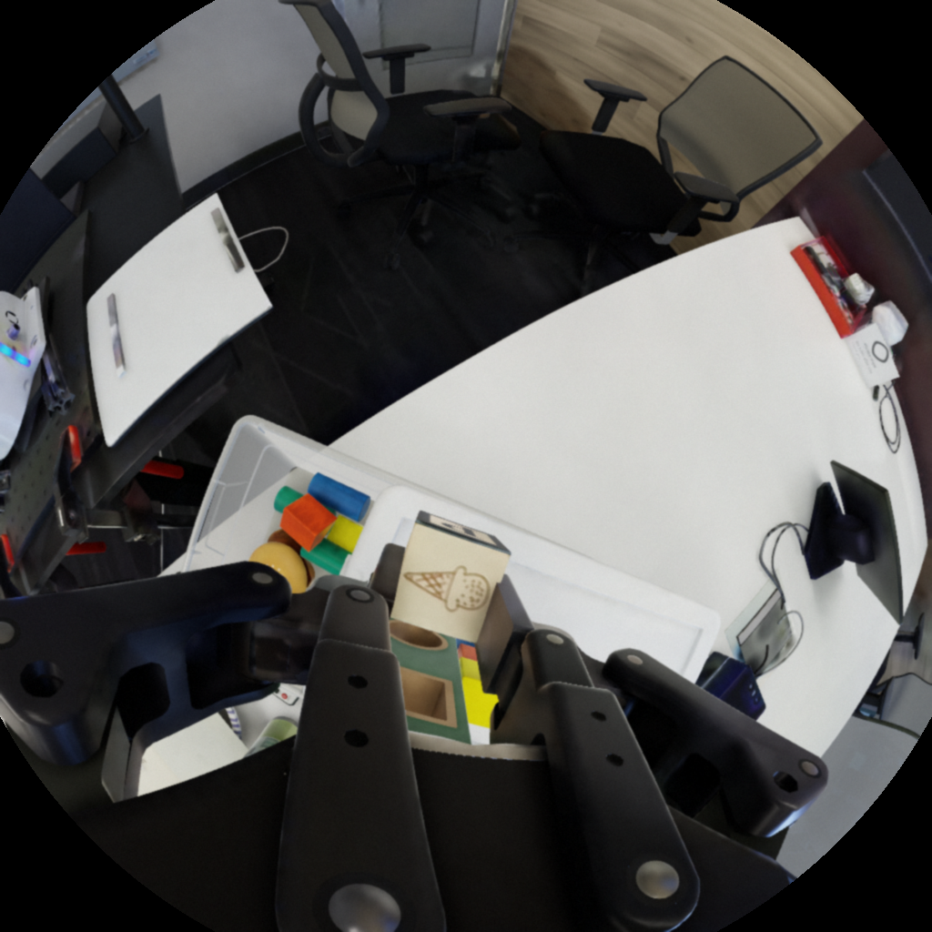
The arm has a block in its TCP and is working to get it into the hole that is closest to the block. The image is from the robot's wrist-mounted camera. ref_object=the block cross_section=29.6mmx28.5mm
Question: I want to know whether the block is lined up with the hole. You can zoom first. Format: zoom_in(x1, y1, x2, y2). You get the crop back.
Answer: zoom_in(270, 500, 580, 810)
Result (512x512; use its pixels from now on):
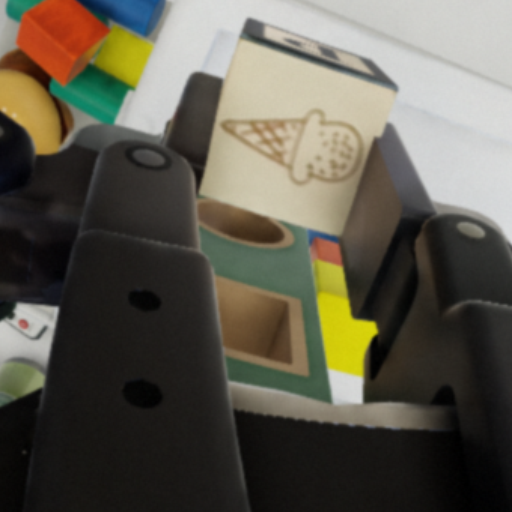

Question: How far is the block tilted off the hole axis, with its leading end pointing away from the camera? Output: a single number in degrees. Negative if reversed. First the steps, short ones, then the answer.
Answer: If it were straight, the block would be seen about 75° from end-on
It's seen about 69° from end-on
Its rear end leans 75 - 69 = 6° closer to the camera, so its leading end points farther from the camera
Answer: 6

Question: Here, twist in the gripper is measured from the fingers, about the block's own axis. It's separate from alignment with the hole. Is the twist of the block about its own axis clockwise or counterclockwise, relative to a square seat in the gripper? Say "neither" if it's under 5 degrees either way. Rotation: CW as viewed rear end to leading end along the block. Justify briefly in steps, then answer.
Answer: Across its leading end, its midline runs from (195, 165) to (333, 209)
Square in the fingers, that would run from (195, 166) to (332, 208)
So it's rolled about 2° clockwise
Answer: neither

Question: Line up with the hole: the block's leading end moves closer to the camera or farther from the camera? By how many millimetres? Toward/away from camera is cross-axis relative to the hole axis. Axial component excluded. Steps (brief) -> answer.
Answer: Leading end at (264, 189), hole at (221, 311)
Gap along the axis ≈ 31.5 mm
Pushed straight in, it lands at (221, 317)
Its miss has a component of 5.8 px closer to the camera
Scale that way ≈ 2.03 px/mm
Offset = 5.8 / 2.03 = 2.9 mm
Answer: farther, 2.9 mm

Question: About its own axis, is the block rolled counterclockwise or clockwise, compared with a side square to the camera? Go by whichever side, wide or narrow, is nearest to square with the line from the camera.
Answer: counterclockwise
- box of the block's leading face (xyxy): [186, 144, 340, 239]
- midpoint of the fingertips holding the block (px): (278, 146)
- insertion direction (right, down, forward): [-0.31, 0.94, -0.15]
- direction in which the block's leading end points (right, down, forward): [-0.34, 0.94, -0.05]
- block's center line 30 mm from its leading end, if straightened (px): (310, 50)
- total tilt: 6 degrees
